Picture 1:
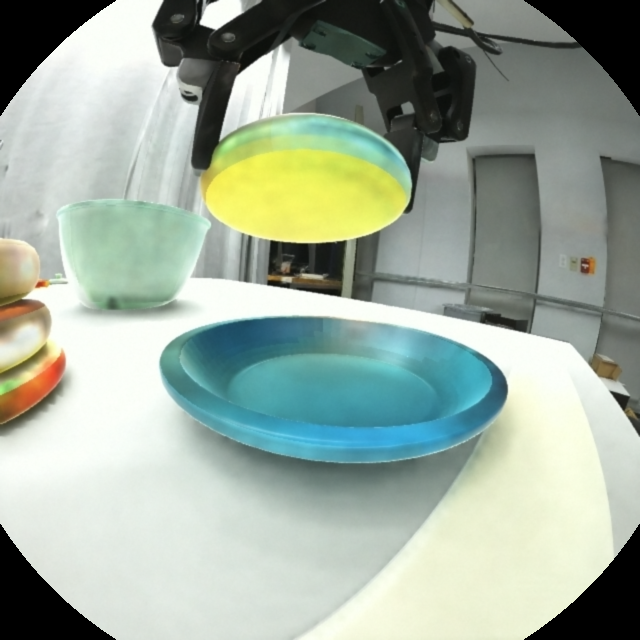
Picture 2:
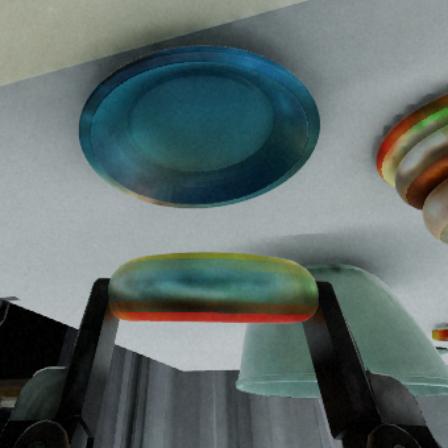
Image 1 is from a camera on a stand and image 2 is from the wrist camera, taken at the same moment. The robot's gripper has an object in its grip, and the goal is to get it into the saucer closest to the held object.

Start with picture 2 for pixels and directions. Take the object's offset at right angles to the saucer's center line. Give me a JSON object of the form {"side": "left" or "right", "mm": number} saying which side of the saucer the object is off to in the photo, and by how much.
{"side": "right", "mm": 5.1}
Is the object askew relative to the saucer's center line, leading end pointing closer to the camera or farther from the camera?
closer
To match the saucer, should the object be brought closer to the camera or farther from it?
Closer
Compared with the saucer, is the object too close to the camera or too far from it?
Too far
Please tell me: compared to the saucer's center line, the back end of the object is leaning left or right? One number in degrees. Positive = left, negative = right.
0.7
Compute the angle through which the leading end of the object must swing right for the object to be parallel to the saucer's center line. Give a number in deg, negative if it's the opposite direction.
-0.7
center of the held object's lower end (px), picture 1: [307, 215]
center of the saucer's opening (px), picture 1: [343, 345]
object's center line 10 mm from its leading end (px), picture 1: [307, 191]
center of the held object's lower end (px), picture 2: [211, 263]
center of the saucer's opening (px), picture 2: [198, 149]
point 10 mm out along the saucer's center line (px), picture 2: [198, 167]
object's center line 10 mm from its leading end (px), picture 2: [211, 292]
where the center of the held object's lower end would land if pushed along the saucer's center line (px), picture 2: [209, 180]
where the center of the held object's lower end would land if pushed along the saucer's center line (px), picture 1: [297, 328]
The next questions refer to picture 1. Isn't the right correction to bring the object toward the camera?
Yes
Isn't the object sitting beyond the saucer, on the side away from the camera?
Yes
